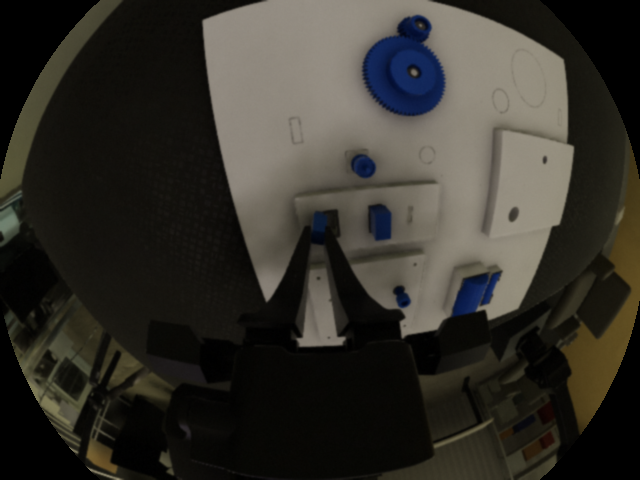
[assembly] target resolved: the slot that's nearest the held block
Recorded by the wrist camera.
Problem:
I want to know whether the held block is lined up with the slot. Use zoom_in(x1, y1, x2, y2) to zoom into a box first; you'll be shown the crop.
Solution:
zoom_in(250, 180, 350, 280)
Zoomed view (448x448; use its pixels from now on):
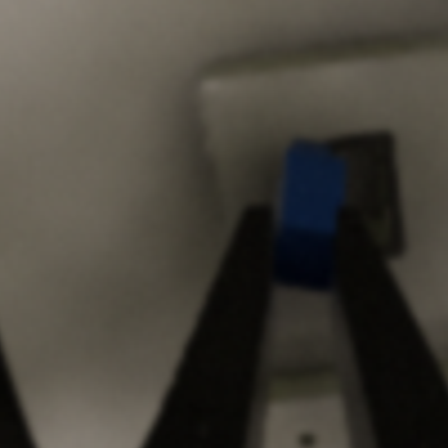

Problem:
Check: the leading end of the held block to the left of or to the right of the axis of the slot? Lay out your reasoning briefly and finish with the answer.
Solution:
Leading end at [300, 190], slot at [364, 199]
Gap along the axis ≈ 1.6 mm
Pushed straight in, it lands at [300, 186]
Its miss has a component of 62.3 px to the left
Scale that way ≈ 5.82 px/mm
Offset = 62.3 / 5.82 = 10.7 mm
=> left

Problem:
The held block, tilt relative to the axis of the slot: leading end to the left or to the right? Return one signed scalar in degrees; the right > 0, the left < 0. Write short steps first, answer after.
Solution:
Leading end at [300, 190]
20 mm back along its center line: [304, 241]
If it were straight, that would be at [303, 244]
The difference has a component of 1.2 px to the right
At about 6.59 px/mm, that's 1.2 / 6.59 = 0.2 mm
Its tail end leans asin(0.2 / 20) = 1° that way, so its leading end points to the left
=> -1

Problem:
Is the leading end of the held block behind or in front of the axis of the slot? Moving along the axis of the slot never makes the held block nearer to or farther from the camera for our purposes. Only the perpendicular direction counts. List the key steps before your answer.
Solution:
Leading end at [300, 190], slot at [364, 199]
Gap along the axis ≈ 1.6 mm
Pushed straight in, it lands at [300, 186]
Its miss has a component of 20.3 px toward the viewer
Scale that way ≈ 5.29 px/mm
Offset = 20.3 / 5.29 = 3.8 mm
=> in front

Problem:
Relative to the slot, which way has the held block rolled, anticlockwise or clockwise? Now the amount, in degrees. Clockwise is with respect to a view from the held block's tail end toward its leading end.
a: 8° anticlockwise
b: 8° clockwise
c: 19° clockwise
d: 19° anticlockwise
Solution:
c

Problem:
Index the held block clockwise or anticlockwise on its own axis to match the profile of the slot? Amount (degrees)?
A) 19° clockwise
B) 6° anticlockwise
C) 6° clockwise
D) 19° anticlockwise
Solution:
D

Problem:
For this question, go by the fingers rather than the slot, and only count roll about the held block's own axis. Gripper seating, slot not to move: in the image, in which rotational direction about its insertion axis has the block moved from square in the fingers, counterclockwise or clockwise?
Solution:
Clockwise

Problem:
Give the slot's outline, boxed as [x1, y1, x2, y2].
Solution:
[336, 145, 391, 251]

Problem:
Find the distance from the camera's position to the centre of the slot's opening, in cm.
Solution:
17.4 cm

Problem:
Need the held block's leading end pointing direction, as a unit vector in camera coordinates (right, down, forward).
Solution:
[-0.04, -0.46, 0.89]

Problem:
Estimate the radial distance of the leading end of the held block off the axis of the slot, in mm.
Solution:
11.4 mm
